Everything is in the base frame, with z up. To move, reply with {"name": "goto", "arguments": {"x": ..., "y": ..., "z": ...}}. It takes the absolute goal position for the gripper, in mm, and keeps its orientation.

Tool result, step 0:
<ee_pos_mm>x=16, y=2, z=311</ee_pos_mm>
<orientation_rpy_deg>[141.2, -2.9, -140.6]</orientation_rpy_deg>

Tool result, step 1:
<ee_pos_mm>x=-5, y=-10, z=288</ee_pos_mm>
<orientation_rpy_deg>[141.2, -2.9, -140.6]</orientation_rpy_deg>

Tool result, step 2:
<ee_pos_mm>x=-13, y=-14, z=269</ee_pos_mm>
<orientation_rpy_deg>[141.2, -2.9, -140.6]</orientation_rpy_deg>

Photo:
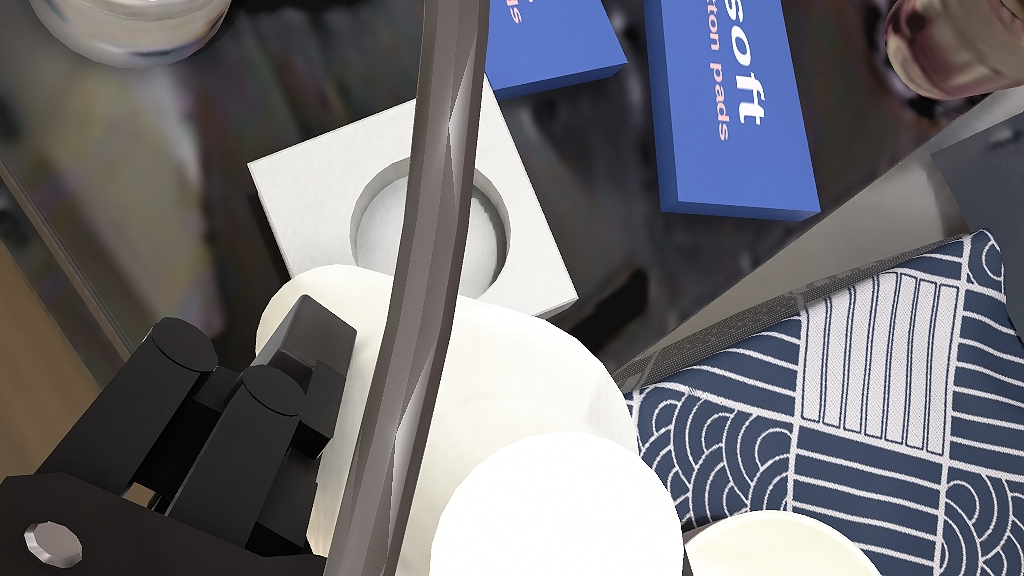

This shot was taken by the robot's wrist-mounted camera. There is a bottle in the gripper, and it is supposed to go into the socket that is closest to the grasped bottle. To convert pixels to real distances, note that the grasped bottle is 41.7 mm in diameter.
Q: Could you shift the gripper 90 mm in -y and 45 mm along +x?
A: {"name": "goto", "arguments": {"x": 32, "y": -104, "z": 269}}
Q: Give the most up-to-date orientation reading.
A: [141.2, -2.9, -140.6]
